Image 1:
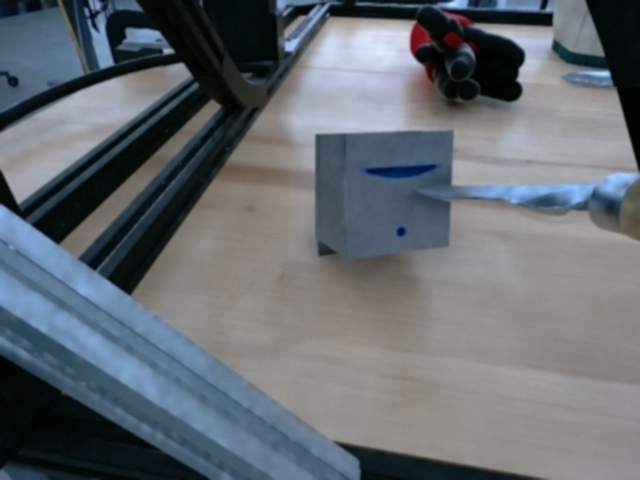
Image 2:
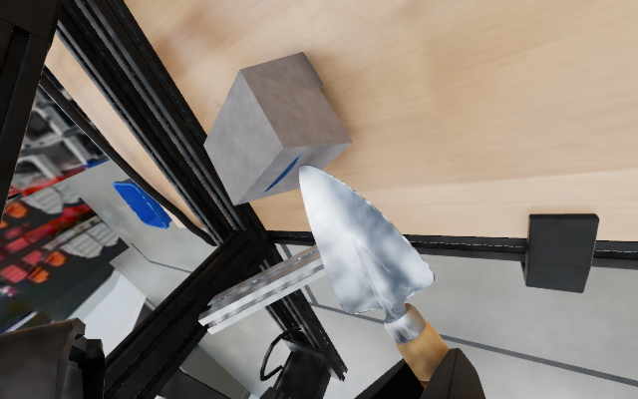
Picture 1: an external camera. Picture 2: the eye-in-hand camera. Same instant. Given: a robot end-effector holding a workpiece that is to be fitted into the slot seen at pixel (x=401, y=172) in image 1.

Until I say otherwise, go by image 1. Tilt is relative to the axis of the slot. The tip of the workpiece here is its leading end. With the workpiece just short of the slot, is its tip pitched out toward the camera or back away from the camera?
Out toward the camera
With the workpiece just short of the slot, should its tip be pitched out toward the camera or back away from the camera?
Back away from the camera
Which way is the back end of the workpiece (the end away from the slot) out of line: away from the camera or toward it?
Away from the camera
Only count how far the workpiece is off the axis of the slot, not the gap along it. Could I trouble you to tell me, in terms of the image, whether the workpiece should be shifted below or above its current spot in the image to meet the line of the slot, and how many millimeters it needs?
Above, 4.5 mm
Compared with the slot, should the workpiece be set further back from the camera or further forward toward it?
Further forward
